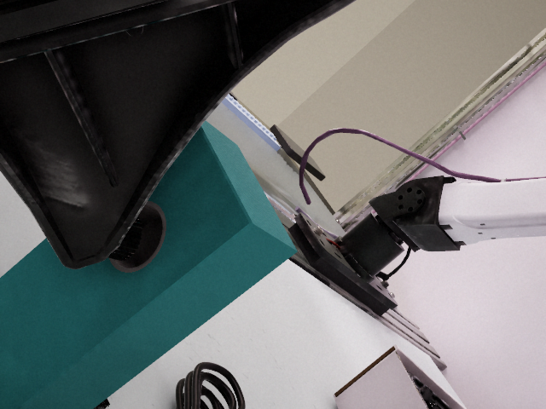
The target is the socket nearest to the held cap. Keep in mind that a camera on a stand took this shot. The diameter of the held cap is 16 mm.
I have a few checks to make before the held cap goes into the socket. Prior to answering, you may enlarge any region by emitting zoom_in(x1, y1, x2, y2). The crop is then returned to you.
zoom_in(80, 140, 210, 270)
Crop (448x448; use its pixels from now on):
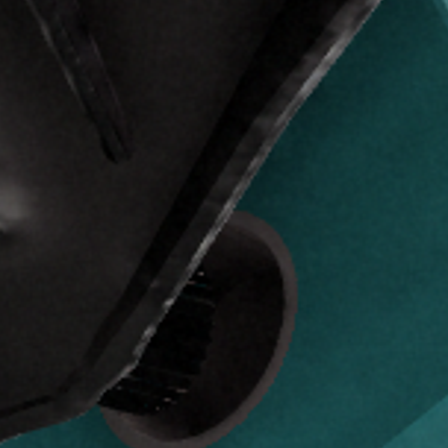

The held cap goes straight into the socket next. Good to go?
No. Tilt the held cap's back end 9° toward the top of the picture and 7° nearer to the camera, pivoting on its leading end. Then guide it straight in.
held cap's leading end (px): (164, 333)
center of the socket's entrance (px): (193, 330)
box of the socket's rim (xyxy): [106, 223, 283, 440]
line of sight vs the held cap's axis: 55°
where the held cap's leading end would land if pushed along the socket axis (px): (177, 339)
